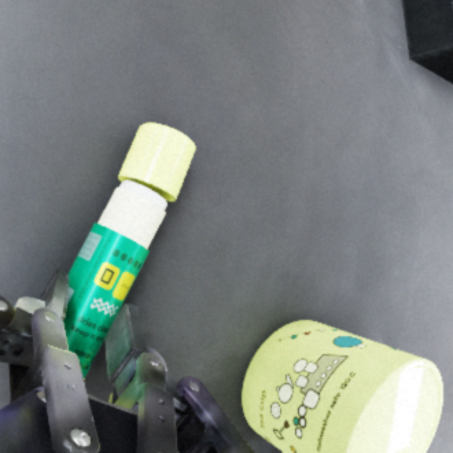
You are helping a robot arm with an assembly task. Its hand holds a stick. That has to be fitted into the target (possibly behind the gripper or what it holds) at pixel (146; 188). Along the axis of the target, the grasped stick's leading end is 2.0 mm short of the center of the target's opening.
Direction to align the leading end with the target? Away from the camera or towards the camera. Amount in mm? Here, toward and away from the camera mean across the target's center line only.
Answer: Hard to tell from this view: probably between 7.0 mm towards and 9.0 mm away. I'd look again from closer, or from another side.

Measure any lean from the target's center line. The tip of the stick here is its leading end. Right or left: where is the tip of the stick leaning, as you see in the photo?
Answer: right

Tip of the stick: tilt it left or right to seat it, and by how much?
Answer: Left by 6°
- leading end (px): (145, 192)
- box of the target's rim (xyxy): [120, 177, 172, 200]
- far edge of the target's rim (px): (144, 193)
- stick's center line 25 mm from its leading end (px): (121, 237)
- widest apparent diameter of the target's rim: 56 px
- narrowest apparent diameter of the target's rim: 11 px
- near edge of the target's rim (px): (148, 183)
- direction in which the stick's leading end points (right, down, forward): [0.45, -0.89, 0.06]
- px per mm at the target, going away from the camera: 0.4
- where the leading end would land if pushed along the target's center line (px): (146, 188)
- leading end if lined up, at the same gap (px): (145, 192)
